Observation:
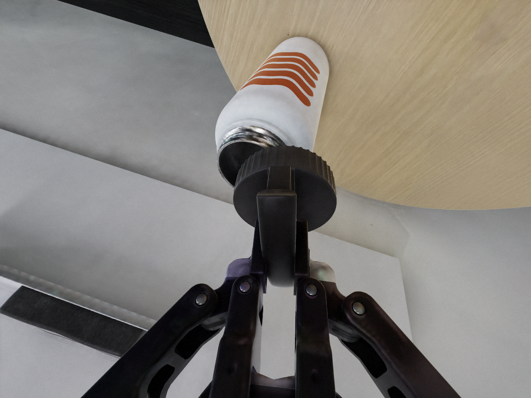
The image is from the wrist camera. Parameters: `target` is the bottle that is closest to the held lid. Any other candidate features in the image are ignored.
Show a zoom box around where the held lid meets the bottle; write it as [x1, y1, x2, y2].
[170, 88, 480, 398]
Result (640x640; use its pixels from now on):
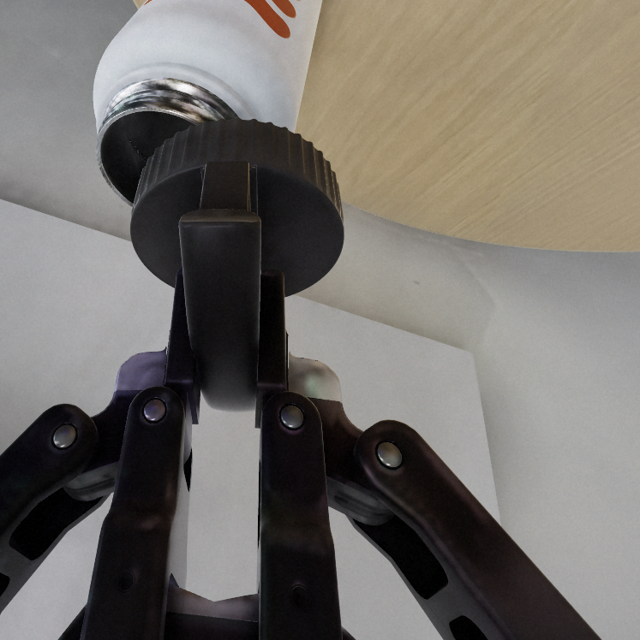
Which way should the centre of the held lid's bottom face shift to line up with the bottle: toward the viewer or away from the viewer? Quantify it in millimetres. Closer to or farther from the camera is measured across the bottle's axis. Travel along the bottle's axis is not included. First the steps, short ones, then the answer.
Leading end at (236, 201), bottle at (164, 172)
Gap along the axis ≈ 13.0 mm
Pushed straight on, it lands at (243, 177)
Its miss has a component of 25.1 px toward the viewer
Scale that way ≈ 1.95 px/mm
Offset = 25.1 / 1.95 = 12.9 mm
Answer: 12.9 mm away
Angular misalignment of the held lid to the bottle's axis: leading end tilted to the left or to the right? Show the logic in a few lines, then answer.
Leading end at (236, 201)
50 mm back along its center line: (230, 326)
If it were straight, that would be at (199, 321)
The difference has a component of 29.5 px to the right
At about 3.6 px/mm, that's 29.5 / 3.6 = 8.2 mm
Its back end leans asin(8.2 / 50) = 9° that way, so its leading end points to the left
Answer: Left
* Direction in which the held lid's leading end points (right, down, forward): [0.09, -0.74, 0.67]
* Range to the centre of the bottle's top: 17.8 cm
